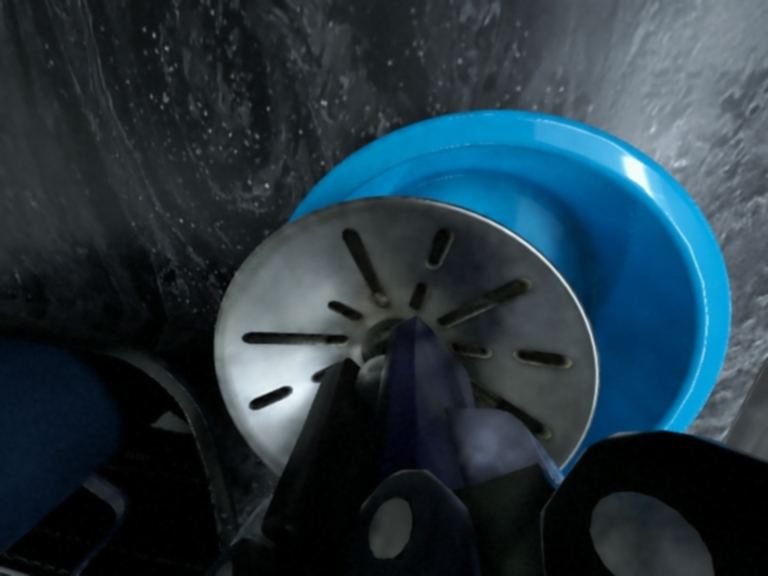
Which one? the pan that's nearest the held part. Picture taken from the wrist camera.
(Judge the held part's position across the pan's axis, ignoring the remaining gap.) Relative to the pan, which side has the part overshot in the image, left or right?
Left

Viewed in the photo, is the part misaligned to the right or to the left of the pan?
Left

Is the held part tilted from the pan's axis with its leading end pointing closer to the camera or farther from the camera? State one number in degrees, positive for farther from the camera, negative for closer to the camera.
0

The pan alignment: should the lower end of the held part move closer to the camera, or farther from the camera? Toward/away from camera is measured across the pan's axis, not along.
farther
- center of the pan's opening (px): (466, 358)
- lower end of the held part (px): (399, 350)
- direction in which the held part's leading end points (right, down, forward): [0.14, -0.33, 0.93]
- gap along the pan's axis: 1.6 mm
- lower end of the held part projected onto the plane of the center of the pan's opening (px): (400, 347)
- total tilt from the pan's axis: 2°
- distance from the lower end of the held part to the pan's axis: 18.1 mm
